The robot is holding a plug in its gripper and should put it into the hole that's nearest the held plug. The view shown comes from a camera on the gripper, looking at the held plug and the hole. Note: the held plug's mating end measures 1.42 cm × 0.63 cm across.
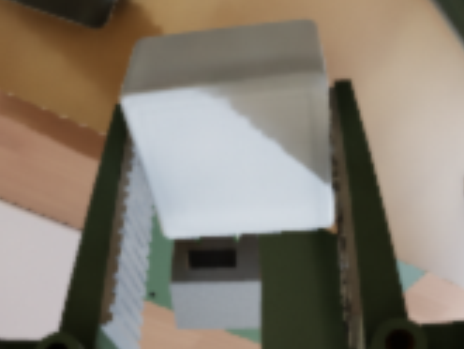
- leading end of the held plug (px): x=218, y=236
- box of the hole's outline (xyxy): [185, 248, 236, 269]
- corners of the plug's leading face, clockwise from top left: x=198, y=230, x=239, y=228, x=238, y=242, x=196, y=244
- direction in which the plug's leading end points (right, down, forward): [0.20, 0.71, 0.67]
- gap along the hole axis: 8.0 mm
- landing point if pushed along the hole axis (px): x=219, y=253
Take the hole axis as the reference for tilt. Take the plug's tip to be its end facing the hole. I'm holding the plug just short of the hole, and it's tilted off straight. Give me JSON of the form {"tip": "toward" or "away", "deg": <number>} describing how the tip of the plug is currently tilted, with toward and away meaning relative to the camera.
{"tip": "away", "deg": 4.0}
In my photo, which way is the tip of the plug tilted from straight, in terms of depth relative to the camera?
Away from the camera
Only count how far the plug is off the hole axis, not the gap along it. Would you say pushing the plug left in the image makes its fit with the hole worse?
No
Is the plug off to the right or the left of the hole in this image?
The right
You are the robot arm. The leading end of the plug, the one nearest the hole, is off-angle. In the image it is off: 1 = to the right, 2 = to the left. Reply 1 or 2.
1
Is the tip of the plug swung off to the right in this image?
Yes.
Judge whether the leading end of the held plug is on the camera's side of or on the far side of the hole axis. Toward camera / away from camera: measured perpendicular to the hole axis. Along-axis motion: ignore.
far side
